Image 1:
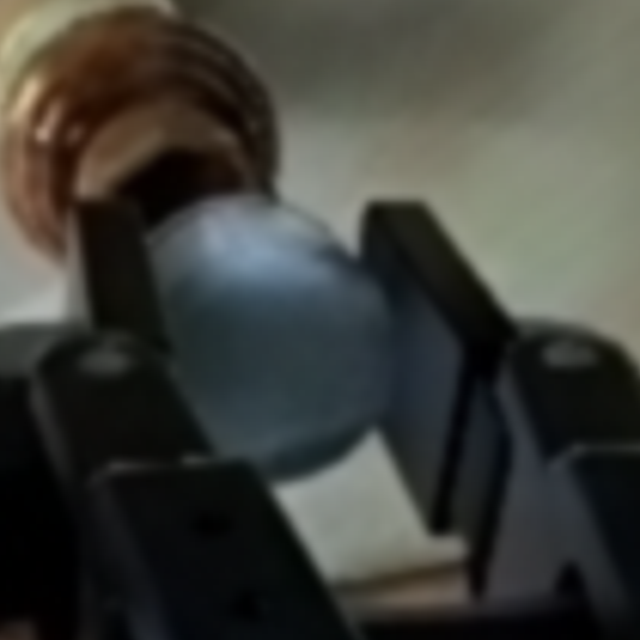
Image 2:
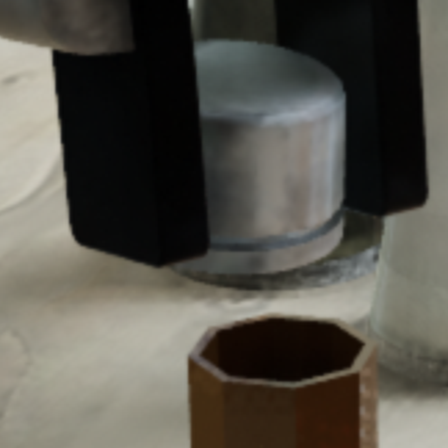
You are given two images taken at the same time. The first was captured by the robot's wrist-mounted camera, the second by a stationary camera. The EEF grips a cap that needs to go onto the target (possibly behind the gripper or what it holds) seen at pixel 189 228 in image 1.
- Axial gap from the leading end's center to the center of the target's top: 15.7 mm
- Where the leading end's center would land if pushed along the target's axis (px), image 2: (229, 339)
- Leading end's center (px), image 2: (226, 225)
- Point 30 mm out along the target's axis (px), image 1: (239, 304)
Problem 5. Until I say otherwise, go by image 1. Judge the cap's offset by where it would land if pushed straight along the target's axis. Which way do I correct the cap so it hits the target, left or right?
left
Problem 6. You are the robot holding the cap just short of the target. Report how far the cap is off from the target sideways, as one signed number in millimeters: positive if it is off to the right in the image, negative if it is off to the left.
+3.2 mm
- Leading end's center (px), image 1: (238, 320)
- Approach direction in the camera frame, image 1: [-0.07, -0.19, 0.98]
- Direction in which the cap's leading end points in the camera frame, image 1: [-0.04, -0.09, 1.00]
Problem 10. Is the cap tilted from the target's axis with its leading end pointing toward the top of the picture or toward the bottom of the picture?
Down
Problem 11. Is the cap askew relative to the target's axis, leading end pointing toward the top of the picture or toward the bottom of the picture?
Down
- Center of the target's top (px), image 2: (282, 349)
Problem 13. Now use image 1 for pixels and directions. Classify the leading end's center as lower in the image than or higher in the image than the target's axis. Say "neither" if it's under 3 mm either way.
Lower
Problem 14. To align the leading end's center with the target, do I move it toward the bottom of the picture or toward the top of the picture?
Up
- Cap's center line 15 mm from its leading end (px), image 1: (264, 352)
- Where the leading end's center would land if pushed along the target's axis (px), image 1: (213, 280)
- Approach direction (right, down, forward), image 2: [0.03, 0.91, 0.41]
